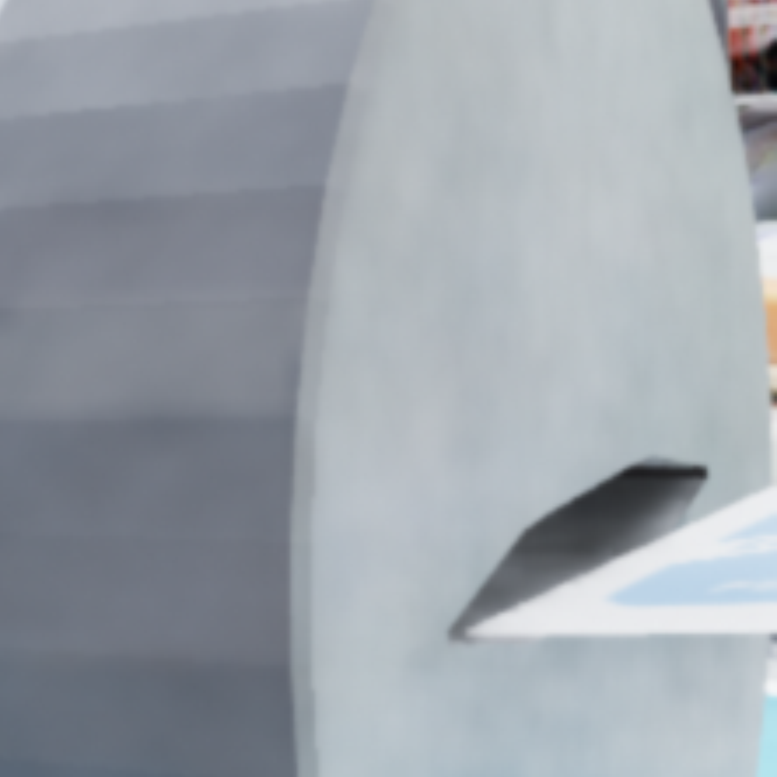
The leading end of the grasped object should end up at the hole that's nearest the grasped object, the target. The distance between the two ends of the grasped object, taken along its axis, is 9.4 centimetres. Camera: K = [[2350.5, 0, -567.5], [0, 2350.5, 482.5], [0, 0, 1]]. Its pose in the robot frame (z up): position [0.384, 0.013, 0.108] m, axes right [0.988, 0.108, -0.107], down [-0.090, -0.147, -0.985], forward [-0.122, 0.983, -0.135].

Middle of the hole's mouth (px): [594, 544]
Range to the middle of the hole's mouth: 15.4 cm
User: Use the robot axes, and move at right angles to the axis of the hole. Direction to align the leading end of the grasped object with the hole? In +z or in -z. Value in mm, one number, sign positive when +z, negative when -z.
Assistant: -2.3
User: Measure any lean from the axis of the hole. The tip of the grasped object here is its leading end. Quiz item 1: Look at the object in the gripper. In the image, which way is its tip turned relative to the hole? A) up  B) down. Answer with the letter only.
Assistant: B
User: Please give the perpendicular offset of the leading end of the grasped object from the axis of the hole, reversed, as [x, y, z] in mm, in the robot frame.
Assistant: [5.9, 8.3, -2.3]
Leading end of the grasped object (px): [655, 543]
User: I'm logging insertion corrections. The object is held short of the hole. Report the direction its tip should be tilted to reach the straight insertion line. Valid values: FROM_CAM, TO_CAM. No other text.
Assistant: TO_CAM
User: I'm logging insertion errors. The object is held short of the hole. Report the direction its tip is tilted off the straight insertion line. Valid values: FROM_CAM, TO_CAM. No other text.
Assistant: FROM_CAM
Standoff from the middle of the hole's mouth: 6.0 mm
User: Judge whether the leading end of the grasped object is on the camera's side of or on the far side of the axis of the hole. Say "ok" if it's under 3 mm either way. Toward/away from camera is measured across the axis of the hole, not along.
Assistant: Camera's side
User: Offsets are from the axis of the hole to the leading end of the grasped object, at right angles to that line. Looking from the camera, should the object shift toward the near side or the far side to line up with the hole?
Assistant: Far side
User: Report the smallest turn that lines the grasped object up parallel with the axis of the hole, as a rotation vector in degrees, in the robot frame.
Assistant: [3, 4, 7]
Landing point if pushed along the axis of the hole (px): [537, 539]
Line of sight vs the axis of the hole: 74°
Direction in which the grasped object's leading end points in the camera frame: [-0.65, 0.06, 0.76]
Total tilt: 9°
